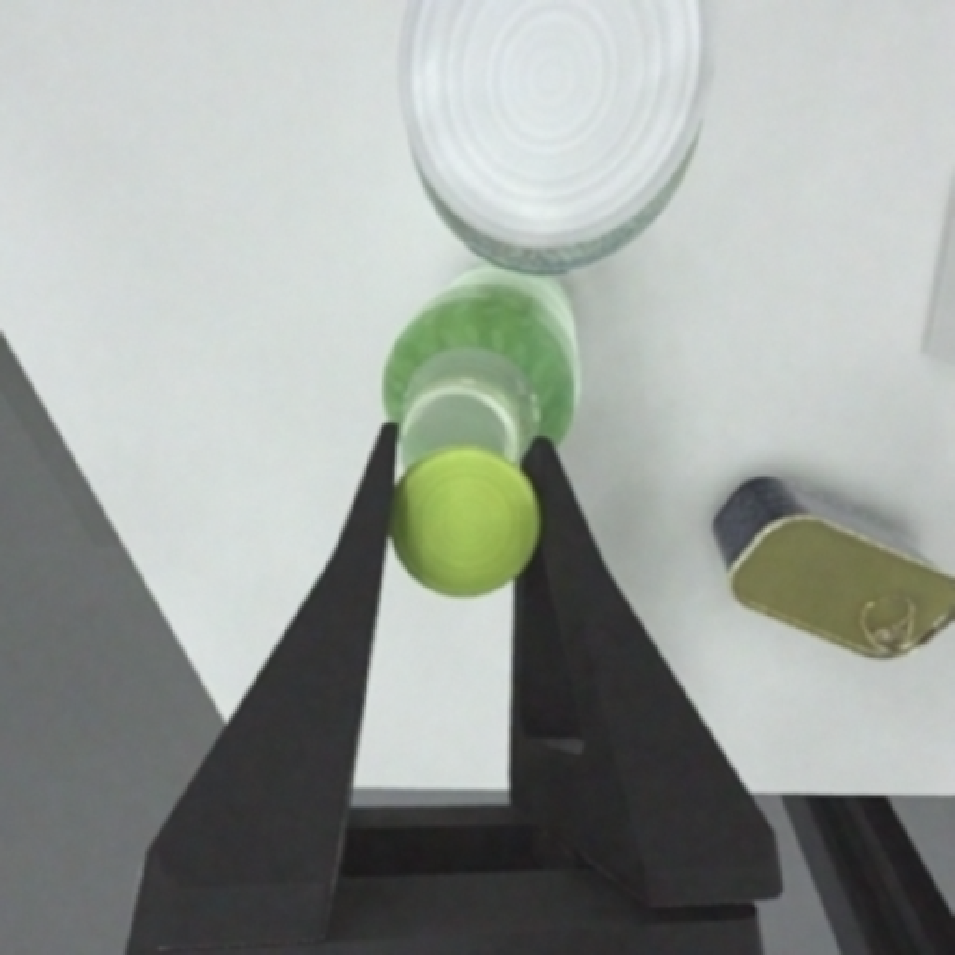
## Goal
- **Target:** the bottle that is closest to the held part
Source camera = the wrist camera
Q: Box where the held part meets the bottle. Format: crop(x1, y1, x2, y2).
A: crop(340, 350, 600, 610)
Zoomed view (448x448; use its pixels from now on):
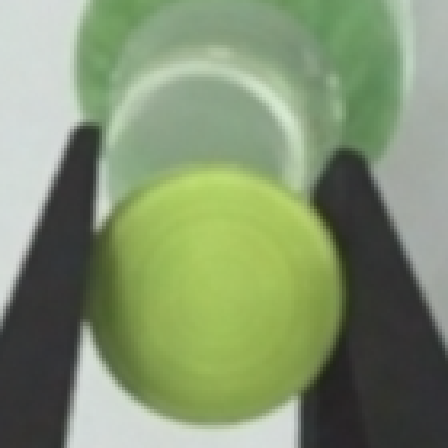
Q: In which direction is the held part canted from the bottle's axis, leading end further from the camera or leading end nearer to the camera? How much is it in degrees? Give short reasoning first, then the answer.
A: Leading end at [206, 287]
10 mm back along its center line: [216, 295]
If it were straight, that would be at [193, 334]
The difference has a component of 36.9 px nearer to the camera
At about 7.32 px/mm, that's 36.9 / 7.32 = 5.0 mm
Its back end leans asin(5.0 / 10) = 30° that way, so its leading end points further from the camera
So: Further, 30°
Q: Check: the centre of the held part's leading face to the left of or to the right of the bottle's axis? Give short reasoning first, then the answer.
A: Leading end at [206, 287], bottle at [192, 188]
Gap along the axis ≈ 19.1 mm
Pushed straight on, it lands at [227, 216]
Its miss has a component of 41.9 px to the right
Scale that way ≈ 7.07 px/mm
Offset = 41.9 / 7.07 = 5.9 mm
So: Right
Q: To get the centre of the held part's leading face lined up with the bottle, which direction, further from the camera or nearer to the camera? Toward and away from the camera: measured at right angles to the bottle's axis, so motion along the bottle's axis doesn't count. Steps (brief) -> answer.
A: Leading end at [206, 287], bottle at [192, 188]
Gap along the axis ≈ 19.1 mm
Pushed straight on, it lands at [227, 216]
Its miss has a component of 15.7 px further from the camera
Scale that way ≈ 6.27 px/mm
Offset = 15.7 / 6.27 = 2.5 mm
So: Nearer
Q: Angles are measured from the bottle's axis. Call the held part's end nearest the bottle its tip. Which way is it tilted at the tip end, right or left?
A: left
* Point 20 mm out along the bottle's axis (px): [165, 260]
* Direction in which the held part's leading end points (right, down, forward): [-0.15, -0.01, 0.99]
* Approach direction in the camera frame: [0.12, -0.46, 0.88]
